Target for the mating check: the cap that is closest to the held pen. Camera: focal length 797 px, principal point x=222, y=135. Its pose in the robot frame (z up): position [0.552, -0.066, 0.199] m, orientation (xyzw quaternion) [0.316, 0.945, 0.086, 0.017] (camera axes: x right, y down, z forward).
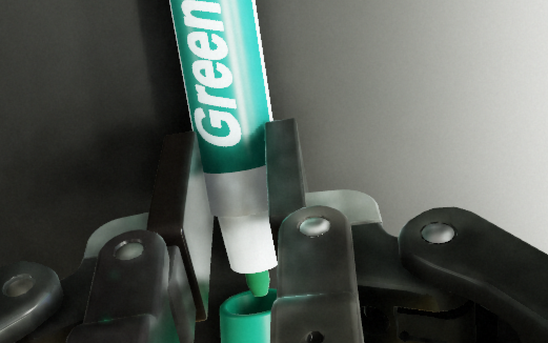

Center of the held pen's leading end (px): x=260, y=294
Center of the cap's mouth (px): x=254, y=302
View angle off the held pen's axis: 69 deg
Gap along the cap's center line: 2.3 mm
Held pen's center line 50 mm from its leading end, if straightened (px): x=224, y=76
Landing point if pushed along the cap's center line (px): x=262, y=304
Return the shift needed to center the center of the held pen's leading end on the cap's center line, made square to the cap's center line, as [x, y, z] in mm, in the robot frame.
[1.5, -0.8, -1.7]
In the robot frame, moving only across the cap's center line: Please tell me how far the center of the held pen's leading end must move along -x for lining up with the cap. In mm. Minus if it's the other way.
-1.5
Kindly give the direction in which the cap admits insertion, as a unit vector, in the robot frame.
[0.46, 0.89, 0.00]
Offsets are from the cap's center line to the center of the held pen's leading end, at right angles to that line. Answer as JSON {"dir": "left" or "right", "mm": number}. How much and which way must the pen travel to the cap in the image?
{"dir": "left", "mm": 1.7}
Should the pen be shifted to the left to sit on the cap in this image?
Yes
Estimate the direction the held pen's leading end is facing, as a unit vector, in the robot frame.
[0.46, 0.89, 0.02]
